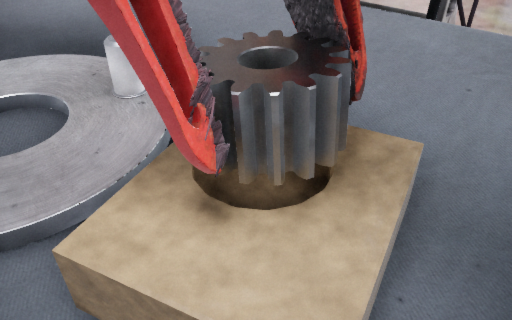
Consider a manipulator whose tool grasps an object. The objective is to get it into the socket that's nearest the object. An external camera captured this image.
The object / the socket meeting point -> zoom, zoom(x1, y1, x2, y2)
zoom(100, 0, 390, 290)
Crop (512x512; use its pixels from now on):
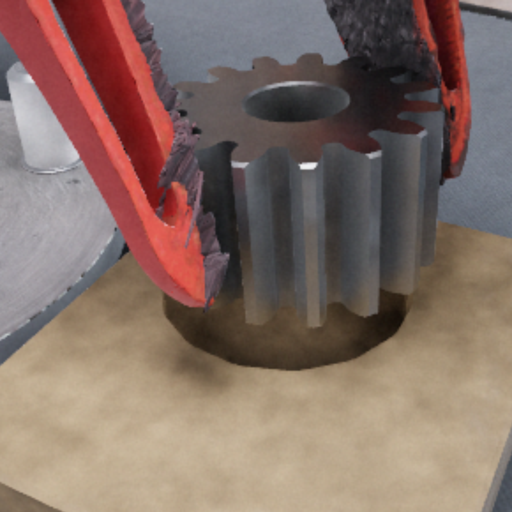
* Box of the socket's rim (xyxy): [161, 215, 413, 369]
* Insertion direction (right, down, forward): [0.01, 0.79, 0.61]
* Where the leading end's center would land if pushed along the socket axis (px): (301, 296)

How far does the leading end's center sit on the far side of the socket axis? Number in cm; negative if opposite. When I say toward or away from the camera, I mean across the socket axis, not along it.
-0.38

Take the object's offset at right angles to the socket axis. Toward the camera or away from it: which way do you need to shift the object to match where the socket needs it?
Away
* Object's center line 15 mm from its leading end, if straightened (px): (302, 168)

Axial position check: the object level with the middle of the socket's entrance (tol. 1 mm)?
No
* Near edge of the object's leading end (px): (302, 329)
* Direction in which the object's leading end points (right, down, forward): [0.06, 0.82, 0.56]
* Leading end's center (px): (301, 249)
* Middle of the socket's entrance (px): (286, 282)
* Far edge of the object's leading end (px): (301, 188)
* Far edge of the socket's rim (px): (287, 214)

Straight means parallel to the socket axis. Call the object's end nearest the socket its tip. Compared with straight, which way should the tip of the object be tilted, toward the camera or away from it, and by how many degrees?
Away from the camera, 3°

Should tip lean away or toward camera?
away
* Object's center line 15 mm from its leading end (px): (298, 165)
